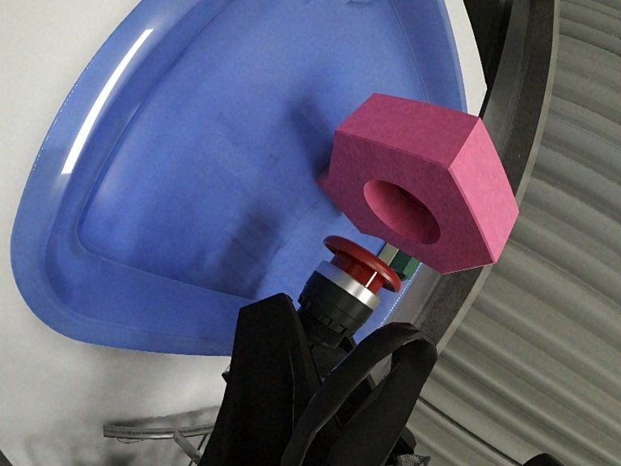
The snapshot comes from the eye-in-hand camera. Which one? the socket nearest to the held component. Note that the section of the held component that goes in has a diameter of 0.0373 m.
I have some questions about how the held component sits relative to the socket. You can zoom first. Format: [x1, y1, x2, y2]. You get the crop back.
[200, 130, 490, 420]
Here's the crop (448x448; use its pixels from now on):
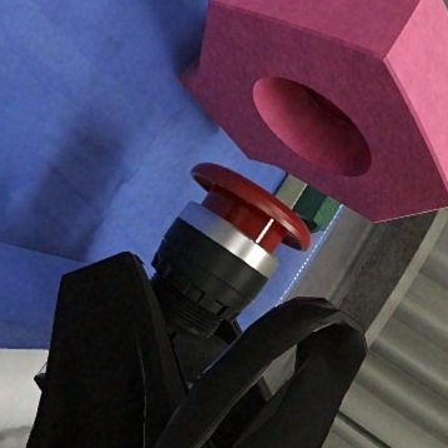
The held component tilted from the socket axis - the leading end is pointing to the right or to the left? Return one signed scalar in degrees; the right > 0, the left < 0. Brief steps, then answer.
Leading end at [260, 193]
30 mm back along its center line: [194, 287]
If it were straight, that would be at [187, 283]
The difference has a component of 8.7 px to the right
At about 3.87 px/mm, that's 8.7 / 3.87 = 2.2 mm
Its back end leans asin(2.2 / 30) = 4° that way, so its leading end points to the left
So: -4
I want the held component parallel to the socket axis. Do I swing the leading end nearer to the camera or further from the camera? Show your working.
If it were straight, the held component would be seen about 76° from end-on
It's seen about 80° from end-on
Its back end leans 80 - 76 = 4° further from the camera, so its leading end points nearer to the camera
So: Further
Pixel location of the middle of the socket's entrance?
[309, 130]
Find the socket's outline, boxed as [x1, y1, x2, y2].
[252, 77, 371, 176]
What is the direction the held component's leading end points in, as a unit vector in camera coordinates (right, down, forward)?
[0.58, -0.81, 0.12]
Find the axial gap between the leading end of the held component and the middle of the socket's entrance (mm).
23.3
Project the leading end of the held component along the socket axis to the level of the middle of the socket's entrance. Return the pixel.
[309, 129]
